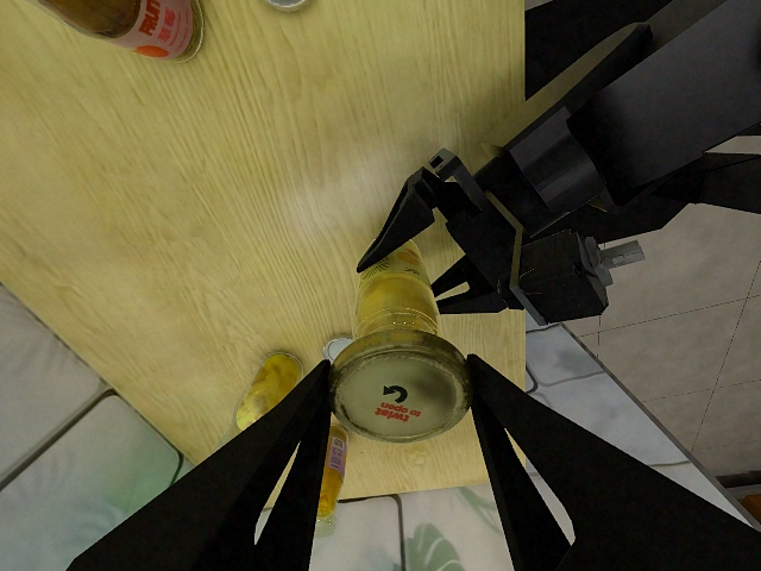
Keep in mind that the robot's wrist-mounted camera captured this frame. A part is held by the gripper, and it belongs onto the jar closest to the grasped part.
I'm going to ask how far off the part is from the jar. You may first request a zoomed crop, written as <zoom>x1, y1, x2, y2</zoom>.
<zoom>230, 180, 510, 460</zoom>
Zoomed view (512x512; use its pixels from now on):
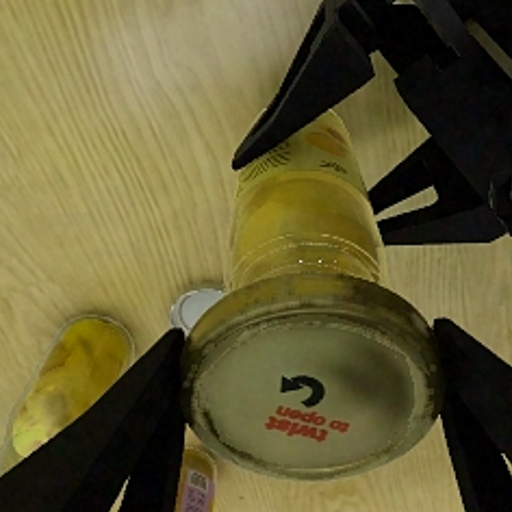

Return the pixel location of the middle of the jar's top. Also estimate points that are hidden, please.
(308, 328)

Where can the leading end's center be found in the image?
(309, 372)

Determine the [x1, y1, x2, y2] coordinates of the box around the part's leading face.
[180, 269, 439, 452]

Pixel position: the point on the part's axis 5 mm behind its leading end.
(310, 391)

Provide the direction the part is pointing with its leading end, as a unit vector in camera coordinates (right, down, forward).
[0.01, -0.48, 0.88]

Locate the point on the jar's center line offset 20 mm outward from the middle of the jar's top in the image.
(311, 384)

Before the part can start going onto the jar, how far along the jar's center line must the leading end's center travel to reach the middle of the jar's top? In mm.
31.6 mm

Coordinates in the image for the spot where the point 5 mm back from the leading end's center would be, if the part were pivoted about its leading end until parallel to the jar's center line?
(310, 391)

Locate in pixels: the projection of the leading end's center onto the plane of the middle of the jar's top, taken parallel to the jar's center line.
(303, 280)

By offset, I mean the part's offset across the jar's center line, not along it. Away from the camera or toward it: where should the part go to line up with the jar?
Away from it

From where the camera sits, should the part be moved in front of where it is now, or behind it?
behind

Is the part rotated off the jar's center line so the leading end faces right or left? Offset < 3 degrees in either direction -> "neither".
neither

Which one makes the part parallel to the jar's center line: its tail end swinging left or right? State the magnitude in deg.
0 degrees
